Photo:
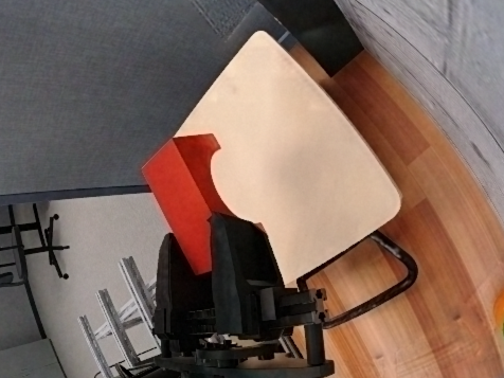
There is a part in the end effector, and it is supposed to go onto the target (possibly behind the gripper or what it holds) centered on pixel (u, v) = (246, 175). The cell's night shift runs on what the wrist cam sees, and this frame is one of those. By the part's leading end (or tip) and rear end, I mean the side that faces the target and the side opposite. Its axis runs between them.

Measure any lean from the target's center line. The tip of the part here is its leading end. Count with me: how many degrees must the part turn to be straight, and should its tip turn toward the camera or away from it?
4 degrees, toward the camera.

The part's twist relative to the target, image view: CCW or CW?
CW

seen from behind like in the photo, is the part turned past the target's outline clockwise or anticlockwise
clockwise

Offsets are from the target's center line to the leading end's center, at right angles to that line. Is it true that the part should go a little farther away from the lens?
Yes

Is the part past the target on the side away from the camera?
No

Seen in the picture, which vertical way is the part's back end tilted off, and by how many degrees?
Down, 10°

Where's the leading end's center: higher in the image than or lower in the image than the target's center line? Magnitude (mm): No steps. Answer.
lower, 11.4 mm

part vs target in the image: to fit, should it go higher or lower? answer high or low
high

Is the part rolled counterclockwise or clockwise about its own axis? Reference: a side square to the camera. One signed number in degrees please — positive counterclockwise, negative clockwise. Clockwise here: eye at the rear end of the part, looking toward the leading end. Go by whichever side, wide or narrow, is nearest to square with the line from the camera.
7
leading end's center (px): (222, 195)
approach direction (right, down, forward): [0.67, -0.10, 0.74]
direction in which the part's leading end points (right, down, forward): [0.60, -0.27, 0.75]
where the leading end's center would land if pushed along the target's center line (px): (266, 191)
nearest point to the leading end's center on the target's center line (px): (200, 175)
